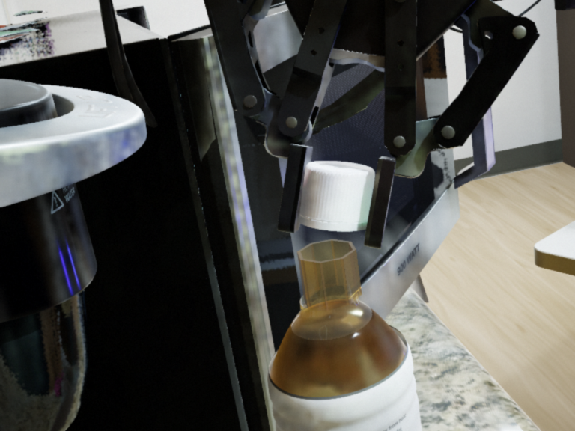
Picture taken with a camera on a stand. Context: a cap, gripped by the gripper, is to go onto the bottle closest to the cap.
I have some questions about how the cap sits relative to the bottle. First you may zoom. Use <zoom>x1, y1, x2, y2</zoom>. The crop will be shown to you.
<zoom>260, 130, 400, 270</zoom>
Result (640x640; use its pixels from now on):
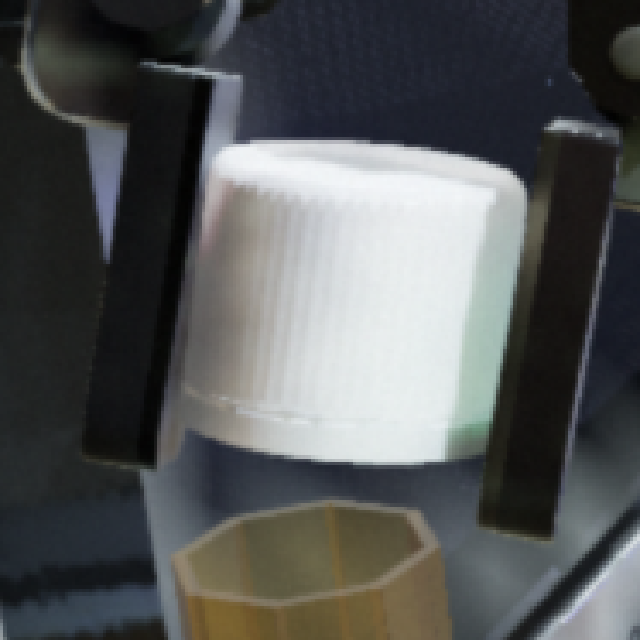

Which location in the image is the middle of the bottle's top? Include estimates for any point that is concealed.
(303, 550)

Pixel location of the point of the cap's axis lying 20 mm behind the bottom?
(358, 214)

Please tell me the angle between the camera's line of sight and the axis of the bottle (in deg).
68°

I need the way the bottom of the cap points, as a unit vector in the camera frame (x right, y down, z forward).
[-0.07, 0.98, 0.21]

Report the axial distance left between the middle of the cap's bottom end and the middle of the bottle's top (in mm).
11 mm

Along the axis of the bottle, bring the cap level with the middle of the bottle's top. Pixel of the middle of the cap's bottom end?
(356, 534)

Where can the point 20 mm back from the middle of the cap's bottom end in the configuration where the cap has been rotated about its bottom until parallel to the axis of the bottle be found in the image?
(312, 221)

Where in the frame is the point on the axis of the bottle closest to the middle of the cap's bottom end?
(288, 442)

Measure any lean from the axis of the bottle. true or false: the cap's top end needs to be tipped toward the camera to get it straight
true

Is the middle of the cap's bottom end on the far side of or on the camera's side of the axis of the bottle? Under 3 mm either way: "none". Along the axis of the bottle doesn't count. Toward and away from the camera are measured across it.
none
